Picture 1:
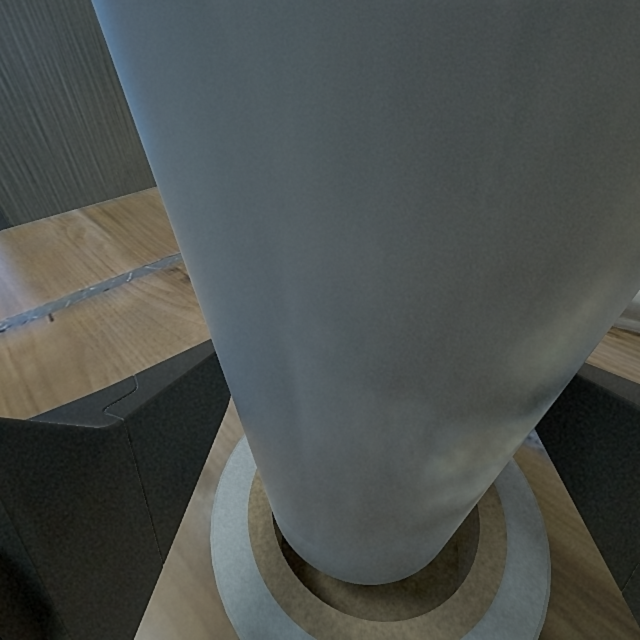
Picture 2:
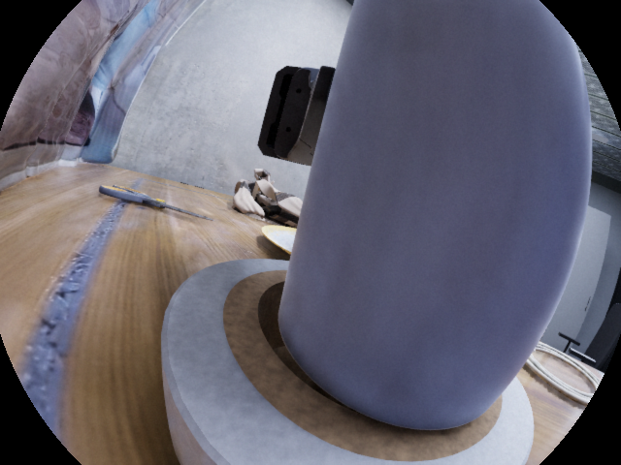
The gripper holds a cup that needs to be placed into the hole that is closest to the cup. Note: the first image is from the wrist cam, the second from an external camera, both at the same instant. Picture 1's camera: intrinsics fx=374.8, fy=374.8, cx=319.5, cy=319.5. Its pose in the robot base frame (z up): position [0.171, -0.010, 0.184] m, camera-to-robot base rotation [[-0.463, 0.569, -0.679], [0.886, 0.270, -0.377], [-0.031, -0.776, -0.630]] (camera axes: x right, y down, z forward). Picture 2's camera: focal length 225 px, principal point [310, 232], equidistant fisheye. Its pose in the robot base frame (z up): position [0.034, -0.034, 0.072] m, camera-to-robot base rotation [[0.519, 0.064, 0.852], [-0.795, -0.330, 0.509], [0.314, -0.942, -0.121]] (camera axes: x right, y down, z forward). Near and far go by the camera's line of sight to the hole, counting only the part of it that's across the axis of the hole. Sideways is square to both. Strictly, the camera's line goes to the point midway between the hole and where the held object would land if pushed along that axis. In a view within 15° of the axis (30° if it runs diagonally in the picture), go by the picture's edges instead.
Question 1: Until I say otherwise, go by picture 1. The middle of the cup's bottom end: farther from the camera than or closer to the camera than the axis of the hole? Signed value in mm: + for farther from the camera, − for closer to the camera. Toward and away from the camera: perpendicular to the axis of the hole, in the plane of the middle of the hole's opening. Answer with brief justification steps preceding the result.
Picture 1: lower end at [360, 478], hole at [372, 495]
Picture 2: lower end at [394, 339], hole at [377, 329]
Let g be the gap along the axis, d the offset away from picture 1's camera, and s the offset to the right in picture 1
s ≈ -5.2 mm
In picture 1 it looks 5.0 mm out along the axis: 0.44 g + 0.9 d + 0.03 s = 5.0
In picture 2 it looks -0.7 mm out along the axis: 0.92 g - 0.39 d - 0.08 s = -0.7
Solving: g = 1.0 mm, d = 5.2 mm
Final answer: 5.2
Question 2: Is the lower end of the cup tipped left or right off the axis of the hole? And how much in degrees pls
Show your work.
Lower end at [360, 478]
50 mm back along its center line: [370, 396]
If it were straight, that would be at [366, 396]
The difference has a component of 4.0 px right
At about 3.28 px/mm, that's 4.0 / 3.28 = 1.2 mm
Its back end leans asin(1.2 / 50) = 1° that way, so its lower end points left
Final answer: left, 1°
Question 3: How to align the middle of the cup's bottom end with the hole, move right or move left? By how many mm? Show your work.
Lower end at [360, 478], hole at [372, 495]
Gap along the axis ≈ 1.0 mm
Pushed straight in, it lands at [360, 480]
Its miss has a component of 13.5 px left
Scale that way ≈ 2.62 px/mm
Offset = 13.5 / 2.62 = 5.2 mm
Final answer: right, 5.2 mm
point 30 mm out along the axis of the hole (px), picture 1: [378, 451]
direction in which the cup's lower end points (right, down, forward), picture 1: [0.01, 0.78, 0.63]
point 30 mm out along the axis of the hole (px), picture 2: [414, 242]
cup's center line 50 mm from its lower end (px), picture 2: [451, 178]
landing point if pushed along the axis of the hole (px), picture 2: [392, 341]
